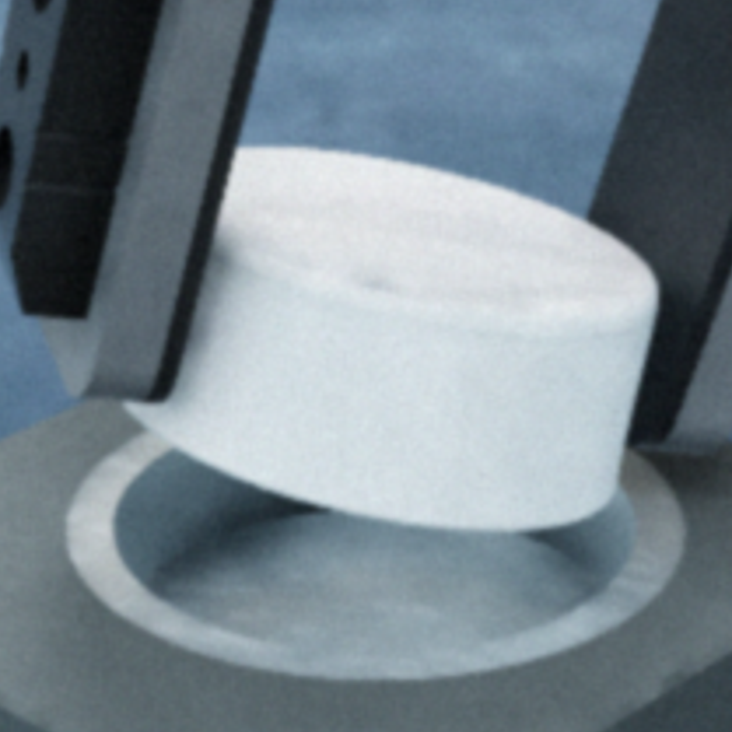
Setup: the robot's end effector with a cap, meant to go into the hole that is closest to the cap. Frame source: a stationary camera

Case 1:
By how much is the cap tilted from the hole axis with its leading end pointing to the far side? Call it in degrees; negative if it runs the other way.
-8
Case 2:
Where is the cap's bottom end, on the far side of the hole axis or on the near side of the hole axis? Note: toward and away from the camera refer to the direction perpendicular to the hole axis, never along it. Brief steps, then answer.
Leading end at (362, 428), hole at (372, 519)
Gap along the axis ≈ 7.3 mm
Pushed straight in, it lands at (362, 509)
Its miss has a component of 9.7 px to the far side
Scale that way ≈ 5.96 px/mm
Offset = 9.7 / 5.96 = 1.6 mm
So: Far side
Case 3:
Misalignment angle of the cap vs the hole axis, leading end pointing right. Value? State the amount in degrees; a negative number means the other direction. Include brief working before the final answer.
Leading end at (362, 428)
10 mm back along its center line: (390, 311)
If it were straight, that would be at (362, 314)
The difference has a component of 28.4 px right
At about 12.87 px/mm, that's 28.4 / 12.87 = 2.2 mm
Its rear end leans asin(2.2 / 10) = 13° that way, so its leading end points left
So: -13
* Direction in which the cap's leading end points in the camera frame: [-0.18, 0.92, 0.35]
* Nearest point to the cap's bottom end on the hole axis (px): (372, 438)
